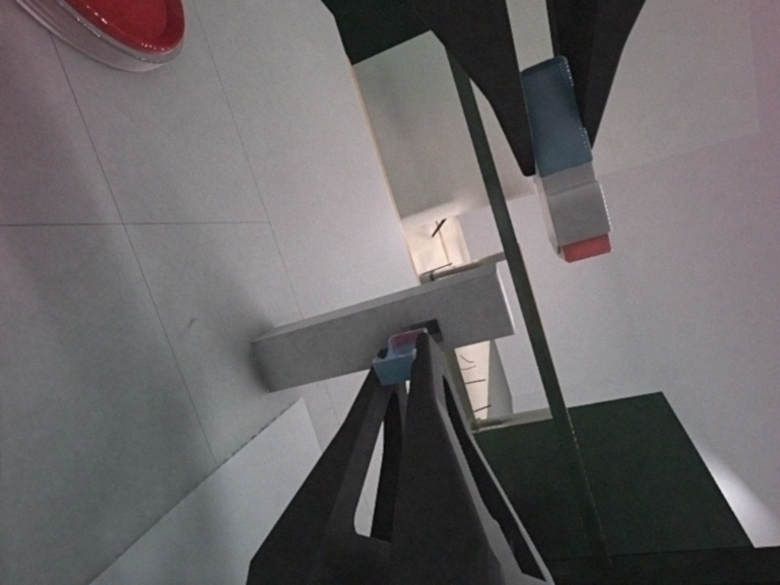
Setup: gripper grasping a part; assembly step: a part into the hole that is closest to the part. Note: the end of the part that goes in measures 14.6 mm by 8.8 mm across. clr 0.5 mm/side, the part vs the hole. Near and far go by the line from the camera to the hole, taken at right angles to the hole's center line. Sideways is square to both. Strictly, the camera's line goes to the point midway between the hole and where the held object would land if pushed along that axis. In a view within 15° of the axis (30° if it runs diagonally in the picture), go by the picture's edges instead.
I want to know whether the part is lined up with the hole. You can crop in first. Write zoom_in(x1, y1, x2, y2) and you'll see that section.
zoom_in(360, 300, 470, 410)
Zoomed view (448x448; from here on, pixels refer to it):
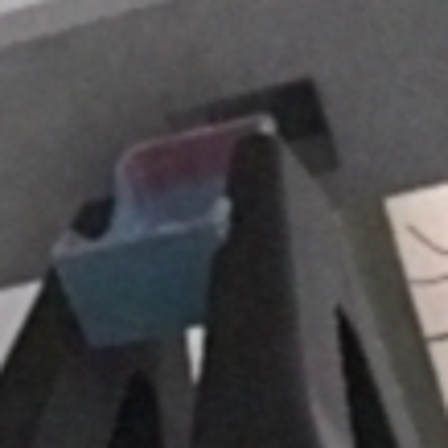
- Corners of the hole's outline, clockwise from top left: (163, 114), (312, 75), (343, 168), (194, 205)
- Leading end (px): (215, 171)
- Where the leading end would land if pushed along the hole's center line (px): (237, 133)
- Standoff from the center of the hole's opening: 11 mm
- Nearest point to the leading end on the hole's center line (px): (231, 180)
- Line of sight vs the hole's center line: 21°
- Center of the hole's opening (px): (252, 141)
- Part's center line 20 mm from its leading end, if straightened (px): (167, 253)
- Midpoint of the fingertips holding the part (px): (203, 198)

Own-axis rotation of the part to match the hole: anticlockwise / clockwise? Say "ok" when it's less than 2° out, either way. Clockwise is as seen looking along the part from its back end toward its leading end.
ok

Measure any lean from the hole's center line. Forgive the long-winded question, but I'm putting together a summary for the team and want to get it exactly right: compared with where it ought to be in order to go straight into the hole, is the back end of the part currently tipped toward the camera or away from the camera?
Away

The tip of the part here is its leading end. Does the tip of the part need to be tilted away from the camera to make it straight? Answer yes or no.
yes
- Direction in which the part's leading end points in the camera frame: [0.28, -0.30, 0.91]
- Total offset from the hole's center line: 2 mm
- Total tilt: 6°
